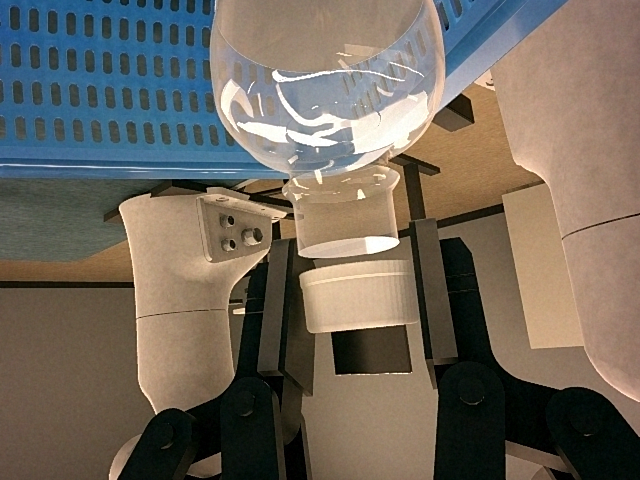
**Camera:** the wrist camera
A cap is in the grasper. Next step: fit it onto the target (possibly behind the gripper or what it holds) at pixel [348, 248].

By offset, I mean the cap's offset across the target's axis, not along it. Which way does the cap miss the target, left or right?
right
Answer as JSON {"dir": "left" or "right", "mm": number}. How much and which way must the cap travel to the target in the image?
{"dir": "left", "mm": 1.6}
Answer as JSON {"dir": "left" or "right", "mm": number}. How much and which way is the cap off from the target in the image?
{"dir": "right", "mm": 1.6}
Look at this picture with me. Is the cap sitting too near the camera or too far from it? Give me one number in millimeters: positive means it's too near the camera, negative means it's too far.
-7.8 mm
